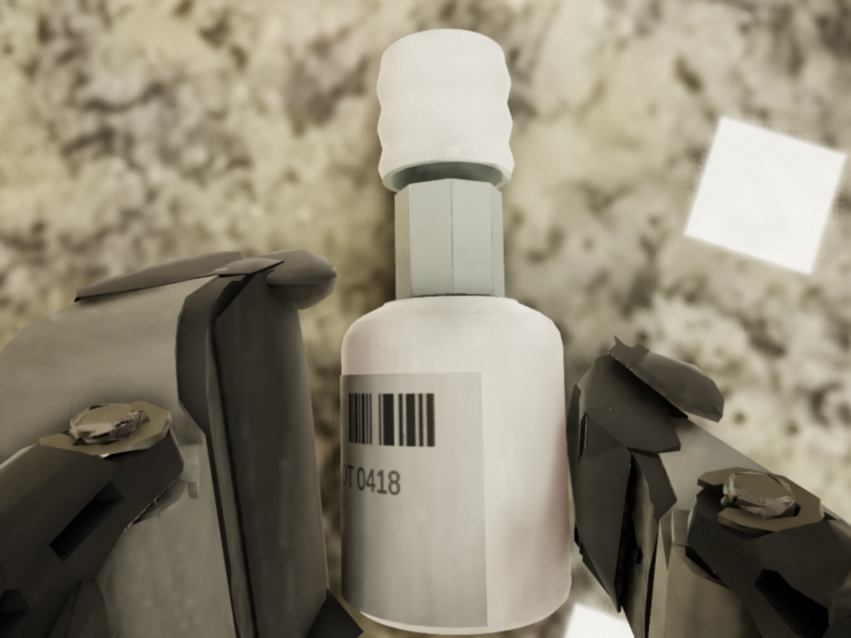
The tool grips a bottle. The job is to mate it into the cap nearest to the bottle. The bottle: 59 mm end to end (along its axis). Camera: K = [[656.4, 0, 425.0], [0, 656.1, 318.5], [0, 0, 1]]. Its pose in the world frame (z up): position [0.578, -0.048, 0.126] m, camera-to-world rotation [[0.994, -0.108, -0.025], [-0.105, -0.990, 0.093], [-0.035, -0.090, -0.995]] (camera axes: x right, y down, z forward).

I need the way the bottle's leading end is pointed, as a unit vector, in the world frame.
[0.09, 1.00, 0.00]
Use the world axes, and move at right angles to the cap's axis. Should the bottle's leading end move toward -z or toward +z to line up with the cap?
-z
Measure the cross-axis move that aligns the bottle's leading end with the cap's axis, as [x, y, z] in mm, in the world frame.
[-0.2, 0.0, -1.8]
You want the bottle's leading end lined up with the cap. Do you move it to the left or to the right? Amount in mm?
0 mm
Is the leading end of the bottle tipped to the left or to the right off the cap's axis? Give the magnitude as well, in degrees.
right, 0.7°
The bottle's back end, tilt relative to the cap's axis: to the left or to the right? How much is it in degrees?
left, 0.7°
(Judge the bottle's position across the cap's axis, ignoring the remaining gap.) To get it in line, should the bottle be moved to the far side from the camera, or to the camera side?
To the far side from the camera, 2 mm.
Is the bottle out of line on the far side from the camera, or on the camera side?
On the camera side, 2 mm.
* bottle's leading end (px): (448, 194)
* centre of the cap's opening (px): (446, 180)
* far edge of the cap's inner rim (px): (447, 195)
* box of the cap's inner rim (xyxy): [389, 161, 504, 195]
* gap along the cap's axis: 3 mm
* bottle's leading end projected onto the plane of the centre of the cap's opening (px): (447, 176)
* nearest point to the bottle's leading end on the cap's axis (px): (447, 197)
